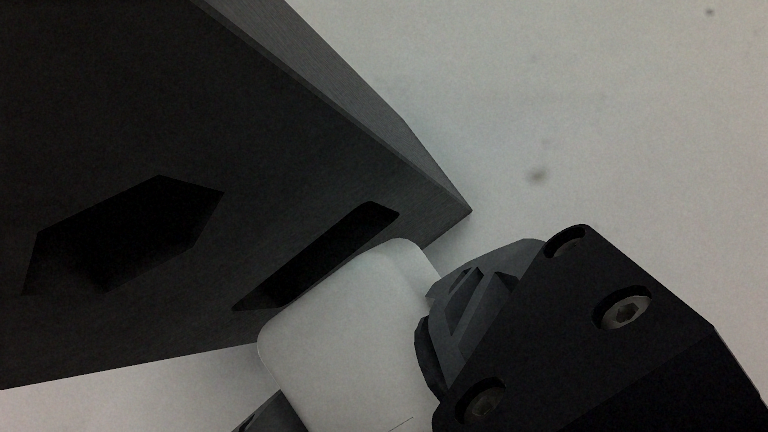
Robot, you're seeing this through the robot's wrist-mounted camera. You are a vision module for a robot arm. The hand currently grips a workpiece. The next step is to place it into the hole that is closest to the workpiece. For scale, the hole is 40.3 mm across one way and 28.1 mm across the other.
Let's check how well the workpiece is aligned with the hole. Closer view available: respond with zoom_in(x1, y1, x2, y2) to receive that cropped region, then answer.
zoom_in(170, 100, 500, 430)
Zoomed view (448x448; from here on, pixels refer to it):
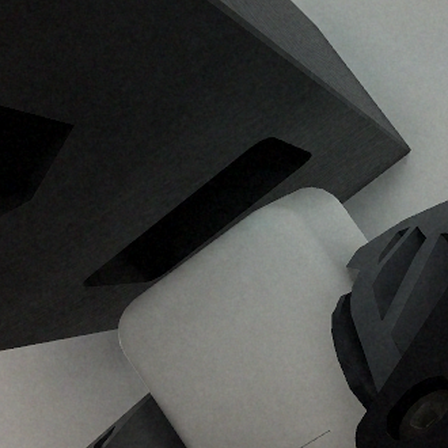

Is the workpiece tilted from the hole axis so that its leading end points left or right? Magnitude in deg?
Left, 1°

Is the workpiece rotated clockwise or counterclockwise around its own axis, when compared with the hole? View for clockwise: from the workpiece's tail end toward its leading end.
Counterclockwise

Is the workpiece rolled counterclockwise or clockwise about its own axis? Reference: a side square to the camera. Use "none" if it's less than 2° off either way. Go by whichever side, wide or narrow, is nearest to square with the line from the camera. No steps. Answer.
Counterclockwise

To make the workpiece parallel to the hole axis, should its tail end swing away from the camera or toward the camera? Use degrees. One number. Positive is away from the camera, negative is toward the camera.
-10

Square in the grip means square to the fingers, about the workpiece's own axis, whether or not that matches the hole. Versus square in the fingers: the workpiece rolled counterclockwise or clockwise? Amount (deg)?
Counterclockwise, 7°

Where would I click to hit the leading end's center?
(215, 244)

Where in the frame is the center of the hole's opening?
(204, 216)

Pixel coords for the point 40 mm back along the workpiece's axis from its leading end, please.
(351, 441)

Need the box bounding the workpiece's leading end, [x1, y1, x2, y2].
[108, 178, 312, 317]

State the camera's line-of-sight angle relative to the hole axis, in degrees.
75°

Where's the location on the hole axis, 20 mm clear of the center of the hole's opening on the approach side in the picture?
(267, 313)

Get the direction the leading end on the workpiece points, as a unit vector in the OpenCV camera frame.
[-0.57, -0.81, 0.09]

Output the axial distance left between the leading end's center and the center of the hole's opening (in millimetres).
5.2 mm

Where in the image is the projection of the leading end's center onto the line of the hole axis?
(220, 241)

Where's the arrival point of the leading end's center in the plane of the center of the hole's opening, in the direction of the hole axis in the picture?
(199, 219)
